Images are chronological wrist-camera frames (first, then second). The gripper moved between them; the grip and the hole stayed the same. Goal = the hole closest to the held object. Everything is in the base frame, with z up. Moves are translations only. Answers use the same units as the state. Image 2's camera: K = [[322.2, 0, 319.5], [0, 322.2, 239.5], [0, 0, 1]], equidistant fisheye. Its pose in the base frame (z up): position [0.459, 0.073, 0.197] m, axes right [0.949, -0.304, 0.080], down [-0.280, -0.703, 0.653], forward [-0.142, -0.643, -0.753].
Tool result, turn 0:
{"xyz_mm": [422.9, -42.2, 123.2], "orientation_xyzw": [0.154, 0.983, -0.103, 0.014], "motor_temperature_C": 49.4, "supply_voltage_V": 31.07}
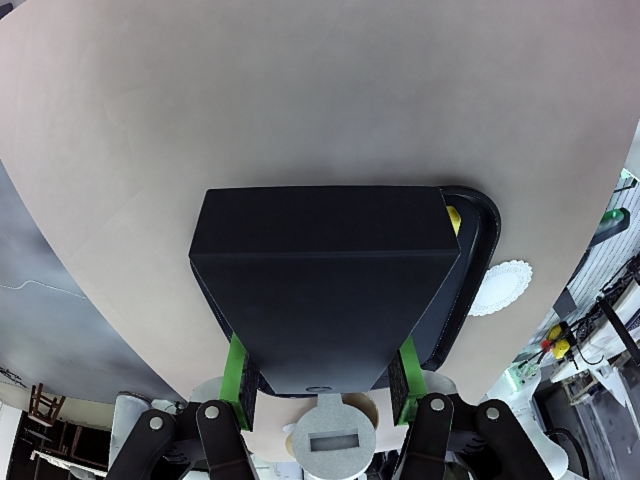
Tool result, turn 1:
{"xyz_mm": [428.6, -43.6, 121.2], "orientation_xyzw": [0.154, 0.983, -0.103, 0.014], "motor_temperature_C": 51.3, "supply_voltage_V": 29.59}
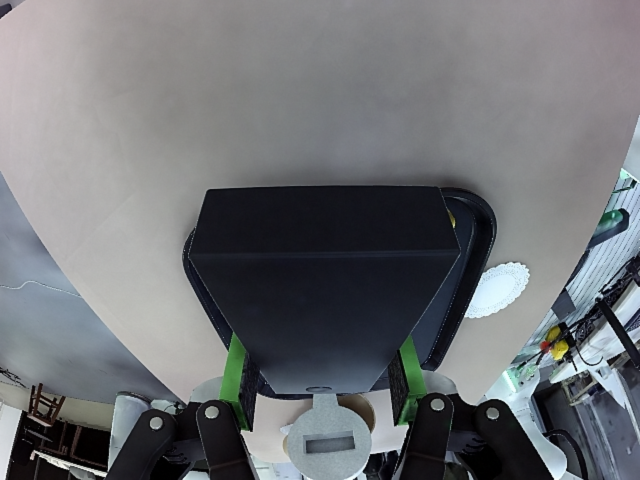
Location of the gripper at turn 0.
[422.9, -42.2, 123.2]
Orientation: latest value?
[0.154, 0.983, -0.103, 0.014]
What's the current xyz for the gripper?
[428.6, -43.6, 121.2]
